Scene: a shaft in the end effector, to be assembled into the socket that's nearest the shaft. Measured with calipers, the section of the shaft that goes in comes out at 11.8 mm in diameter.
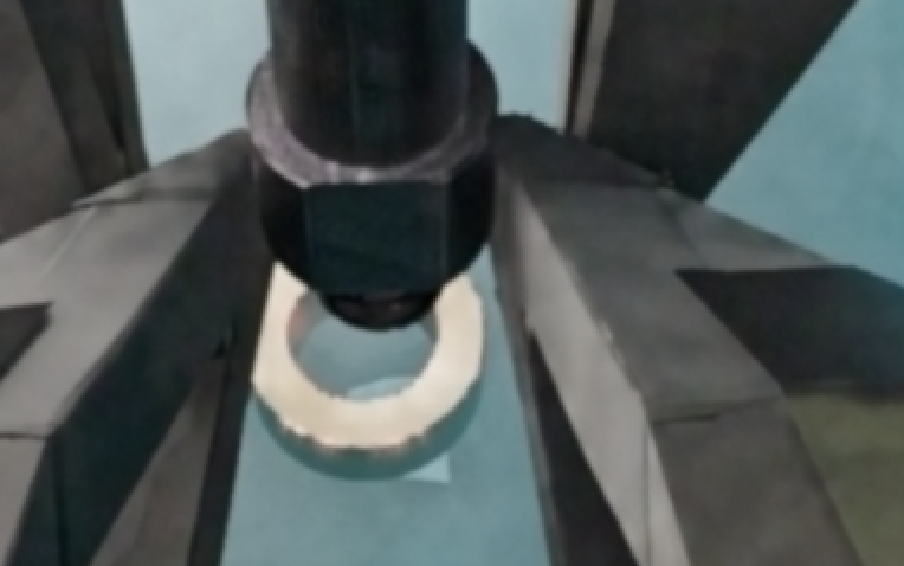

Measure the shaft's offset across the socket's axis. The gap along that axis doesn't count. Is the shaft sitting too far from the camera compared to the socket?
No
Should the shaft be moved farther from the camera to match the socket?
Yes
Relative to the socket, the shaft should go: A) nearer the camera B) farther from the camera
B
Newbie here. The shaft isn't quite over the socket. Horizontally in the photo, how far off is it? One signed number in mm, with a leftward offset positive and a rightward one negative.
-1.9 mm
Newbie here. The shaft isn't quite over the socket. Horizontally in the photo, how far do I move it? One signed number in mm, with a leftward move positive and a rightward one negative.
+1.9 mm
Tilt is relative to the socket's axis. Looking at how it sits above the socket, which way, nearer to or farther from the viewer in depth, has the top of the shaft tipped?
Away from the viewer
